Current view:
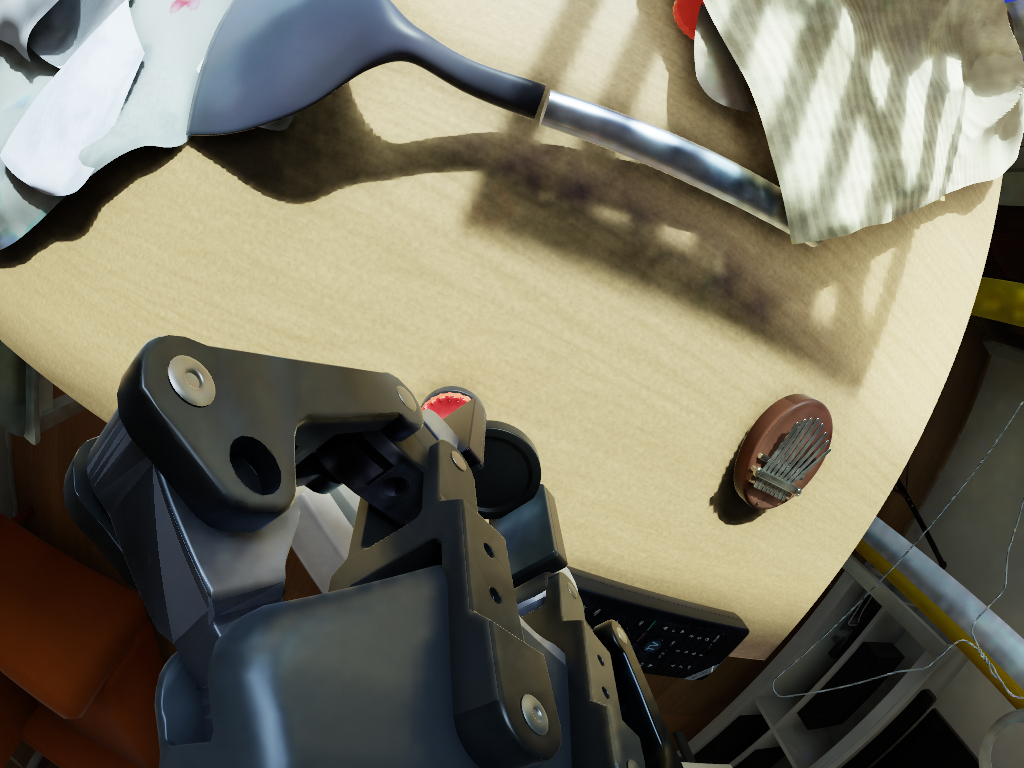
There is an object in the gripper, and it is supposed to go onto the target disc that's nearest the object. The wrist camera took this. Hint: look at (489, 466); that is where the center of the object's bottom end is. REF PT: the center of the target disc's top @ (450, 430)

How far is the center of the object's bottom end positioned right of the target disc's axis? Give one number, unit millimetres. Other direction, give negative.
+14.4
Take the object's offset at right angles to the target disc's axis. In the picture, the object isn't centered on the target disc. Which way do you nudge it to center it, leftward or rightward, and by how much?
Leftward, 14.4 mm
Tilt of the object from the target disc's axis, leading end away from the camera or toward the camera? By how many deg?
toward, 1°
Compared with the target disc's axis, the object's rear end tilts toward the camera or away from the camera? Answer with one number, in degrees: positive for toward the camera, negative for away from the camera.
-1
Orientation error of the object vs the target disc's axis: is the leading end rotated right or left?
right
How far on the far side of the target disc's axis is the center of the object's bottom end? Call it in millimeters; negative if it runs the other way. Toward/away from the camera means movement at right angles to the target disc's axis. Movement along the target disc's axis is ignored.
-10.4
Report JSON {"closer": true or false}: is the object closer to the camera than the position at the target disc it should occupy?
{"closer": true}
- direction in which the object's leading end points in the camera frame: [-0.02, -0.28, 0.96]
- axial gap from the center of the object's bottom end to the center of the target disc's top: 56.7 mm
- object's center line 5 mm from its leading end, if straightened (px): (490, 473)
